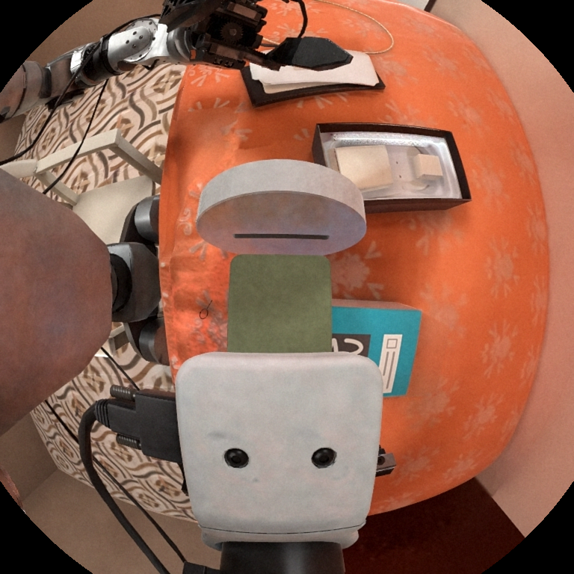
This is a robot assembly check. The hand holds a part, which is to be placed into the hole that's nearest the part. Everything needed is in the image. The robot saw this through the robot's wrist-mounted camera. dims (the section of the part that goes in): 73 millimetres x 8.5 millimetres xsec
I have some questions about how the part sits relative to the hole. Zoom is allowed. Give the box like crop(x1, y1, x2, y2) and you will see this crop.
crop(210, 160, 420, 370)
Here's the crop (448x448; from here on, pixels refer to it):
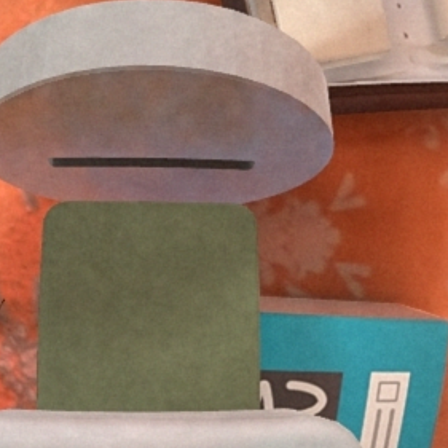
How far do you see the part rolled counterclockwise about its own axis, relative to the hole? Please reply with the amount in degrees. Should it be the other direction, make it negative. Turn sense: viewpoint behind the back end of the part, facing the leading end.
0
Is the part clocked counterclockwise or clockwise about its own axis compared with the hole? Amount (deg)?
0°
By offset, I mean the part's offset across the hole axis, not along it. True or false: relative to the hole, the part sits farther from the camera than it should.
False
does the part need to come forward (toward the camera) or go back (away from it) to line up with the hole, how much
back, 2.8 mm
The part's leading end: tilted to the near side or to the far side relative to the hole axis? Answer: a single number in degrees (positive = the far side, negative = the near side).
1
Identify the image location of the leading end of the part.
[150, 203]
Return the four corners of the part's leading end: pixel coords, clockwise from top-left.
[52, 199], [248, 201], [243, 208], [56, 206]
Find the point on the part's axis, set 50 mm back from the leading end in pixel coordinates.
[148, 351]
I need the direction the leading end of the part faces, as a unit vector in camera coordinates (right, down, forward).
[0.01, -0.98, 0.17]
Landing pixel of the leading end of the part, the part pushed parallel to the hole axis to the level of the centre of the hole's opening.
[151, 159]
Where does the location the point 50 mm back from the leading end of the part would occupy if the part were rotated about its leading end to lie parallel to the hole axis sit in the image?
[148, 351]
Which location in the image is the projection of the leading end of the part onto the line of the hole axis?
[150, 205]
